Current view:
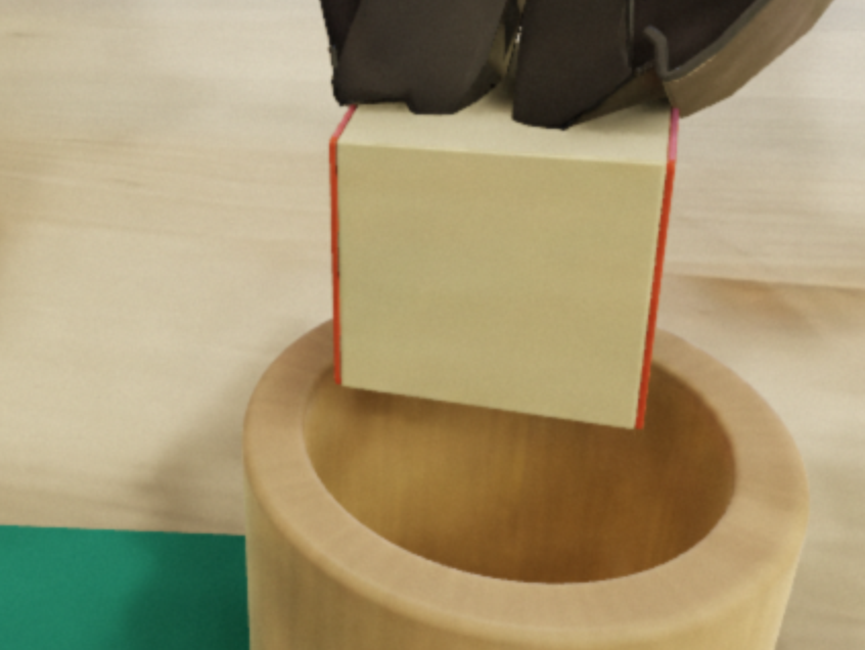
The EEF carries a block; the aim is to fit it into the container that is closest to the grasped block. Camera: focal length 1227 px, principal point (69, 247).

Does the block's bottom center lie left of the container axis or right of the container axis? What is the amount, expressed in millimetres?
left, 1.9 mm

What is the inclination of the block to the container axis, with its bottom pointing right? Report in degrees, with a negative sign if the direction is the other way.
2

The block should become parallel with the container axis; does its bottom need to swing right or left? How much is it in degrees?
left, 2°

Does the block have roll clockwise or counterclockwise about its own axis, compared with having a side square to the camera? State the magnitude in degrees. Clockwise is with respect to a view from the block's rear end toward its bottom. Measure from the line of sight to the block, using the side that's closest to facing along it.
clockwise, 6°

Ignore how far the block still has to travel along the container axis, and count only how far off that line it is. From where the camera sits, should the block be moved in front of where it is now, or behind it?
in front

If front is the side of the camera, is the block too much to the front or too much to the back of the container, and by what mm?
Too much to the back, 6.3 mm.

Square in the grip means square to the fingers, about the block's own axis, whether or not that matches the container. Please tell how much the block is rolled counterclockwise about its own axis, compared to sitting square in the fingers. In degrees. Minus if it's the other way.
10

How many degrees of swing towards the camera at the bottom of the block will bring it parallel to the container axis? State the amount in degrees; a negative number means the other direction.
-2
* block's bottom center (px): (500, 332)
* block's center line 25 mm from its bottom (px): (511, 126)
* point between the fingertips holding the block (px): (493, 103)
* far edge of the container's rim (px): (518, 316)
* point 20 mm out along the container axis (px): (524, 276)
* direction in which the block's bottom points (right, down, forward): [0.12, 0.87, 0.47]
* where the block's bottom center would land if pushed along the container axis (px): (494, 392)
